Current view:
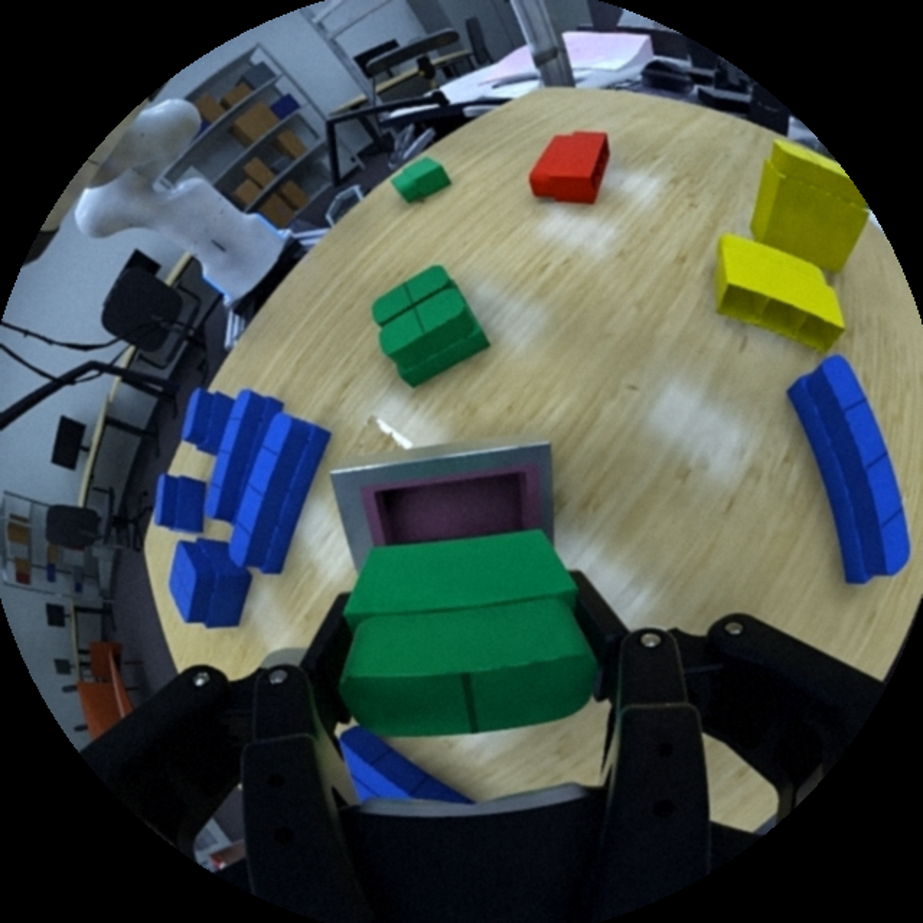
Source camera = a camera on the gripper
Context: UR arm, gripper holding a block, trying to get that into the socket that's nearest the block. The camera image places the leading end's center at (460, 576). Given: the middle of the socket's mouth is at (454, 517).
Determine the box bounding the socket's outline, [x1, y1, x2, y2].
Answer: [373, 470, 529, 557]
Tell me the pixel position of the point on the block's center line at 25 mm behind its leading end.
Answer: (463, 619)
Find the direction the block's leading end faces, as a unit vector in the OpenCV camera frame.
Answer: [-0.04, -0.23, 0.97]
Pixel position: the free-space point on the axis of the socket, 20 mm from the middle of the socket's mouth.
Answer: (456, 539)
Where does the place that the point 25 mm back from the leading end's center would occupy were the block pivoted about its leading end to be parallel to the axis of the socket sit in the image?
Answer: (464, 620)
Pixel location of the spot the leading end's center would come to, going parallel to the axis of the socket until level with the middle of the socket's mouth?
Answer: (457, 544)
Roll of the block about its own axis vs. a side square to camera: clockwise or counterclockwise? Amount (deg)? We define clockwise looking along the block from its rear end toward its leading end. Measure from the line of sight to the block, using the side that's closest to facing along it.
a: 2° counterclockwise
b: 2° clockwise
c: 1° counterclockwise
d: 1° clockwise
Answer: a
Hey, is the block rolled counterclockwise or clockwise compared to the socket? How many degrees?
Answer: Clockwise, 1°
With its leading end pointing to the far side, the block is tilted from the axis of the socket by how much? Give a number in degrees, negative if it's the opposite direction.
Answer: 1
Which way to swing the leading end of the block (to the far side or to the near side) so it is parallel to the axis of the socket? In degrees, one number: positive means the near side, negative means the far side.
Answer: 1
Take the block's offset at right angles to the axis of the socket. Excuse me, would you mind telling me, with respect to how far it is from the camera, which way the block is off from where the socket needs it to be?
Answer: Too far from the camera
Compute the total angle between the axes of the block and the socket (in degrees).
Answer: 1°
